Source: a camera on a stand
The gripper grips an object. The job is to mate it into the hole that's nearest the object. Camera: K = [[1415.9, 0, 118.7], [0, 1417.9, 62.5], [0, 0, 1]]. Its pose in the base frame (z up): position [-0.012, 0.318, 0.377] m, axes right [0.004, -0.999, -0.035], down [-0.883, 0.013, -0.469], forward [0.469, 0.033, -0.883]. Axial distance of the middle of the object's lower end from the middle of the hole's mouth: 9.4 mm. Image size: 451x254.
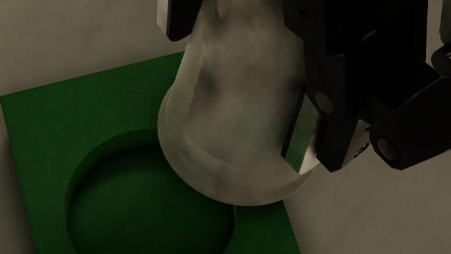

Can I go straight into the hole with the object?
Not yet. Tilt the object's tail end 10° to the left and 8° nearer to the camera, pivoting on its leading end. Shift the object 0.023 m to the left and 0.018 m nearer to the camera. Then push it straight in.
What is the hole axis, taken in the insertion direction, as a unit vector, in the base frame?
[0.00, 0.00, -1.00]
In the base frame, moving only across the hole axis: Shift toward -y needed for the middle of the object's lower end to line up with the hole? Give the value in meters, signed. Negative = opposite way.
-0.024
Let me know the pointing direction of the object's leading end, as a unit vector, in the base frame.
[-0.12, 0.17, -0.98]
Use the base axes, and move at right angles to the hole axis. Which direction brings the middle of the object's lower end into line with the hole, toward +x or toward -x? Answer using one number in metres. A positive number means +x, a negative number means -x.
-0.016
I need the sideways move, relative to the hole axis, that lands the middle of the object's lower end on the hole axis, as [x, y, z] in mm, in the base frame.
[-16.4, 23.7, 0.0]
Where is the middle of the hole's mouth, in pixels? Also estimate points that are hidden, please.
[150, 207]
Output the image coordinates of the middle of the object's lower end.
[238, 135]
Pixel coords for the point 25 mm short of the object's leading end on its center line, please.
[258, 83]
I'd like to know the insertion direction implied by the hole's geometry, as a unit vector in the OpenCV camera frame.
[0.04, 0.47, 0.88]
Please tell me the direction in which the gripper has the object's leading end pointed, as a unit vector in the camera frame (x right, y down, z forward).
[-0.14, 0.57, 0.81]
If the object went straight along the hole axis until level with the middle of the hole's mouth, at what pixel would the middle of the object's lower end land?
[236, 149]
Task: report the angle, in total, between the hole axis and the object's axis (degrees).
12
